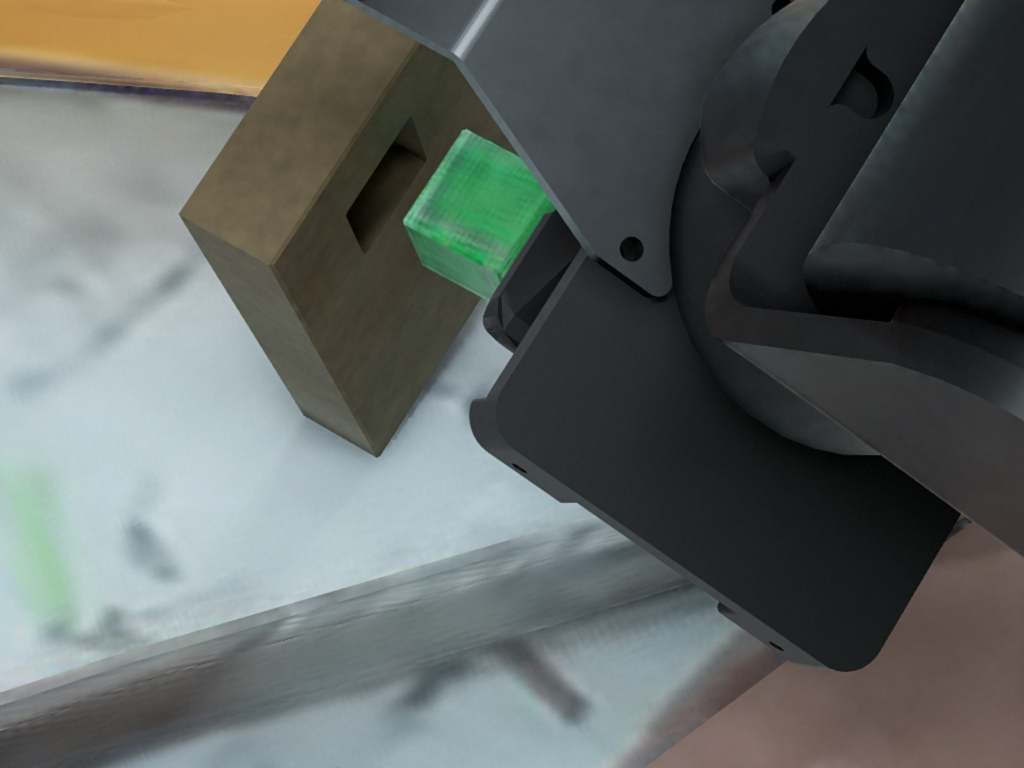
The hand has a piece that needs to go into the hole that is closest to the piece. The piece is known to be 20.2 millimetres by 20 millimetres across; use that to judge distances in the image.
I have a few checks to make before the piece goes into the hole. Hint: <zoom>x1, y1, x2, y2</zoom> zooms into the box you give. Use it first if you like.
<zoom>280, 0, 580, 300</zoom>
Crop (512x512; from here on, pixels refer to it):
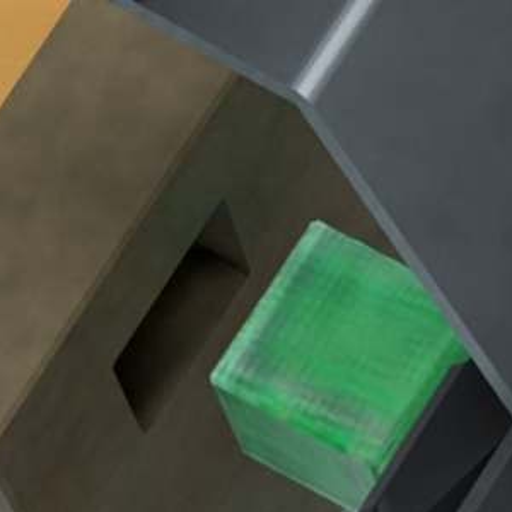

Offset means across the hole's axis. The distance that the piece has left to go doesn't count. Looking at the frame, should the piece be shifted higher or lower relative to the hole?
Lower

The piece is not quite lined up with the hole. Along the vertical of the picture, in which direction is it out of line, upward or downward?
Upward

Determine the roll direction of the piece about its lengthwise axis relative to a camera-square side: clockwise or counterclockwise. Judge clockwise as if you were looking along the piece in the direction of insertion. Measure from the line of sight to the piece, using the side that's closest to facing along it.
clockwise

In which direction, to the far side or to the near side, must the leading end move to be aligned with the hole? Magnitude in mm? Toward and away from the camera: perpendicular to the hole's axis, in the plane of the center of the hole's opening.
near side, 0.9 mm

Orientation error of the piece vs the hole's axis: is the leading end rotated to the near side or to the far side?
far side

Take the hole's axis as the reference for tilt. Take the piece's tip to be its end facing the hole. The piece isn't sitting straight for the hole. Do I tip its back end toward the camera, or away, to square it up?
Away

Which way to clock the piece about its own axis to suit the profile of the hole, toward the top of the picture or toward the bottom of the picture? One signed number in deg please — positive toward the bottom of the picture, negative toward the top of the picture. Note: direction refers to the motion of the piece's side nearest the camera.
+1

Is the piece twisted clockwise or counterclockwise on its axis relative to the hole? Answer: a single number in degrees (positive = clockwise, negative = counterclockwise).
+1

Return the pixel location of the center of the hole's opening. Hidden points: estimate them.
[183, 318]

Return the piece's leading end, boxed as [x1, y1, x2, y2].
[206, 216, 342, 452]

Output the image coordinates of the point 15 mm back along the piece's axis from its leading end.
[398, 401]

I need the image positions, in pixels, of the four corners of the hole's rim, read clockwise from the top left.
[223, 195], [251, 272], [143, 437], [111, 366]

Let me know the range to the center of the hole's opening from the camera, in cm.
49.1 cm

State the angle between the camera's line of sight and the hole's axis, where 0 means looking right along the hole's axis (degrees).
72 deg

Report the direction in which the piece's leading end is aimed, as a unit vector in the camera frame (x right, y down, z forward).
[-0.84, -0.46, 0.29]

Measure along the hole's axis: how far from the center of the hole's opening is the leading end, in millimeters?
9.4 mm

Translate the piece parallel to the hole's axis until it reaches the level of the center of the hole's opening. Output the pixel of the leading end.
[199, 294]

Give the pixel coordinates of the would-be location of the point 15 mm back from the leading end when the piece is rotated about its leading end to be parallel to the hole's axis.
[399, 404]
